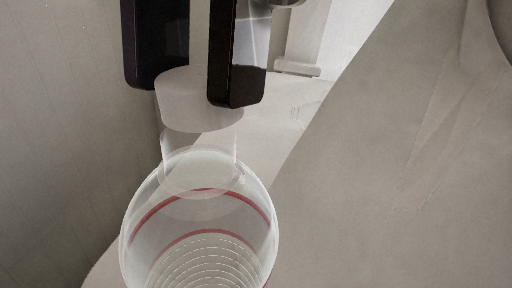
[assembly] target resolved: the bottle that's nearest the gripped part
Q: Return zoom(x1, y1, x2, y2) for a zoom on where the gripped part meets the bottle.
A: zoom(40, 68, 260, 288)
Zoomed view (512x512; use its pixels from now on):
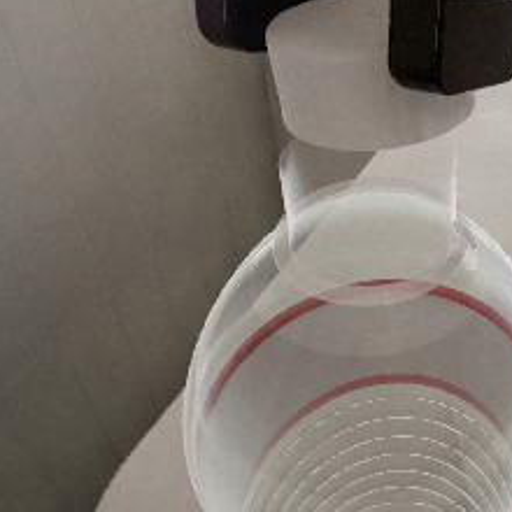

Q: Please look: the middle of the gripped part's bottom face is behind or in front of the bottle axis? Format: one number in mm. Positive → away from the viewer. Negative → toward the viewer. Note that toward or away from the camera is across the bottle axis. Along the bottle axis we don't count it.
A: +8.3

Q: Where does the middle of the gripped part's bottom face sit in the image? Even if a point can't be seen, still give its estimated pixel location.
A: [382, 103]

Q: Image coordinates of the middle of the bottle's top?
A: [374, 228]

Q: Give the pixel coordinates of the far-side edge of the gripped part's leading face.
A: [380, 67]

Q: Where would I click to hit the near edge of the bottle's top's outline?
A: [376, 298]

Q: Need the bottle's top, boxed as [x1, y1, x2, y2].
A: [271, 175, 470, 298]

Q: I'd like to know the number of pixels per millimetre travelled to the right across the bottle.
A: 6.9

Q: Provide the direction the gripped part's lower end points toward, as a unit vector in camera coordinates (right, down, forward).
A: [0.01, 0.83, 0.55]

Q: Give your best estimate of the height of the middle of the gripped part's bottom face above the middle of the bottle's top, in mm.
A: 16.6 mm

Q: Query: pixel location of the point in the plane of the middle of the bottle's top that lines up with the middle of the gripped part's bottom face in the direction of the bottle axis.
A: [384, 195]

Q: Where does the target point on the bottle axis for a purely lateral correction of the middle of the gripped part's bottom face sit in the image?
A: [370, 130]
